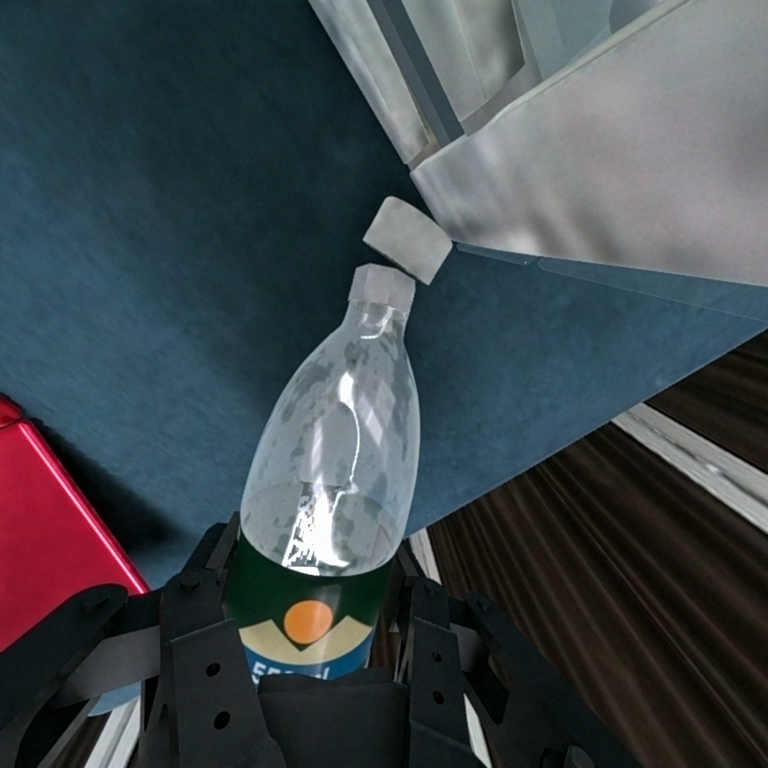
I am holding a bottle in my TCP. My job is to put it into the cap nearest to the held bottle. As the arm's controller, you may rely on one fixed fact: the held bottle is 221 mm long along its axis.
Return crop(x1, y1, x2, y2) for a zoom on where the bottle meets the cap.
crop(200, 240, 490, 530)
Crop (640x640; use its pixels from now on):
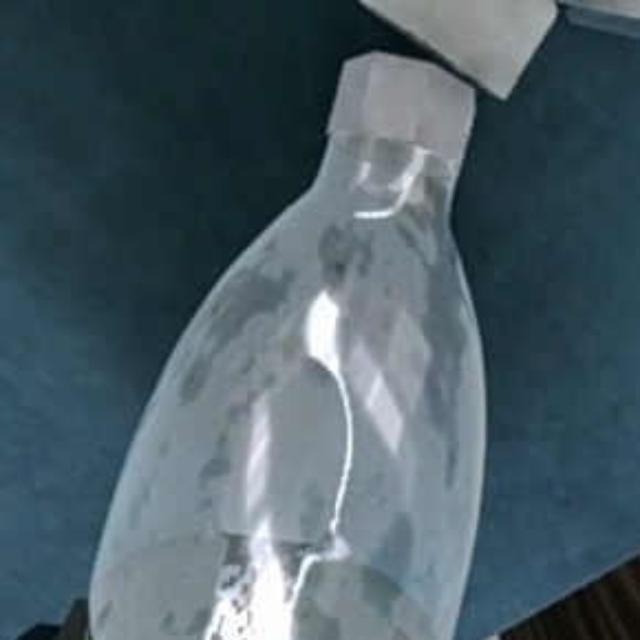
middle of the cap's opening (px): [433, 51]

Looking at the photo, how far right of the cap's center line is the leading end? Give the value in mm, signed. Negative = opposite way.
0

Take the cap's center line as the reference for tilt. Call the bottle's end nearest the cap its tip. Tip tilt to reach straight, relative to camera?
22° toward the camera.

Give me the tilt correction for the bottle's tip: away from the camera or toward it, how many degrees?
Toward the camera, 22°

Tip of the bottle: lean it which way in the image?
Right
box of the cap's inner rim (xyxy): [369, 6, 495, 93]
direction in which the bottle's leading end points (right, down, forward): [0.25, -0.97, -0.02]
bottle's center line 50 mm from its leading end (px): [346, 338]
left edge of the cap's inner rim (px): [369, 6]
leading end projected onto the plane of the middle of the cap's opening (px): [432, 51]
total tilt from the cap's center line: 27 degrees
